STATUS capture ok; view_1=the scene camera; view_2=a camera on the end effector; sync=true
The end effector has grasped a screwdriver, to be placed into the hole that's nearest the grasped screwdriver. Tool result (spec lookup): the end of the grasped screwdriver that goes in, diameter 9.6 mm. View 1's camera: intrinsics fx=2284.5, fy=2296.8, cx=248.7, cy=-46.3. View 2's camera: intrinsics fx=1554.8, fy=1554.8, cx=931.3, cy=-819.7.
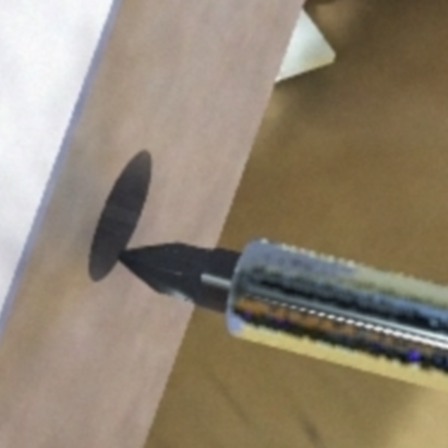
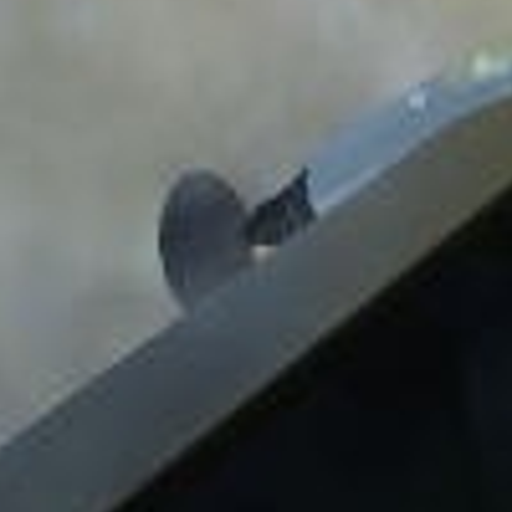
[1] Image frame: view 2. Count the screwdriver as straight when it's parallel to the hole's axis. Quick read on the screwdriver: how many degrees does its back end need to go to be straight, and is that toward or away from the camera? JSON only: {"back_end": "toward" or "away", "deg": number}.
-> {"back_end": "away", "deg": 8}
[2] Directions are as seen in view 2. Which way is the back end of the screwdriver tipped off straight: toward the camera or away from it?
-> The back end is tipped toward the camera.
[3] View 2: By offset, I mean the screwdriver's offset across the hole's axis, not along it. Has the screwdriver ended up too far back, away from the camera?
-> Yes
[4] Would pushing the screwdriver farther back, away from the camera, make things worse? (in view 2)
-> Yes
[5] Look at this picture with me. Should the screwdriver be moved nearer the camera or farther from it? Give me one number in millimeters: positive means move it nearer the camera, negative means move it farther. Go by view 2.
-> +3.4 mm
